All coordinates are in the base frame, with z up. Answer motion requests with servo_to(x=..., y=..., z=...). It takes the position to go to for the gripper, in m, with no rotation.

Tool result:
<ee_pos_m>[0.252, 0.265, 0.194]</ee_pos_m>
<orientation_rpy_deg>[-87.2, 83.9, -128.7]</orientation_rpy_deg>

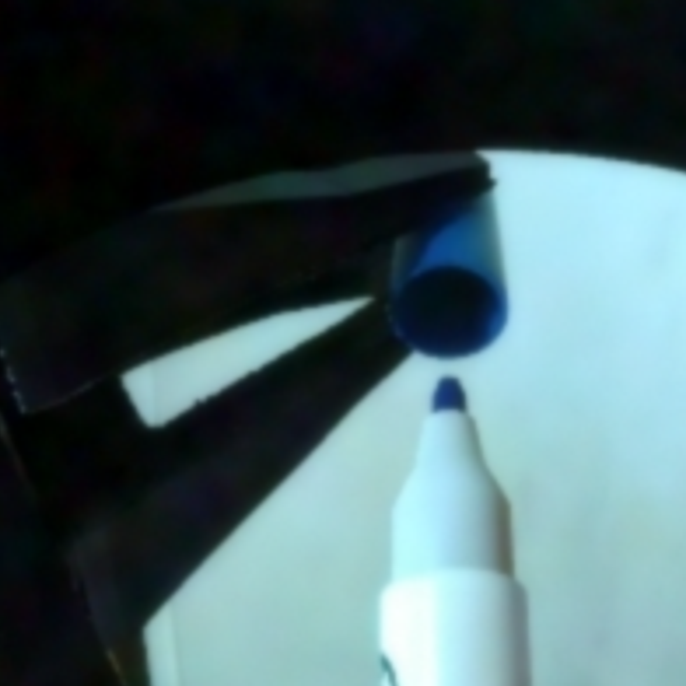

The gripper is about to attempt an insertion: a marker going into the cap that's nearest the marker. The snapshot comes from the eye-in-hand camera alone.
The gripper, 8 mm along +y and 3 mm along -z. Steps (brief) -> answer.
Now at [0.252, 0.265, 0.194]
Move by [0.000, 0.008, -0.003]
x: 0.252 + 0.000 = 0.252
y: 0.265 + 0.008 = 0.273
z: 0.194 - 0.003 = 0.191
Answer: servo_to(x=0.252, y=0.273, z=0.191)
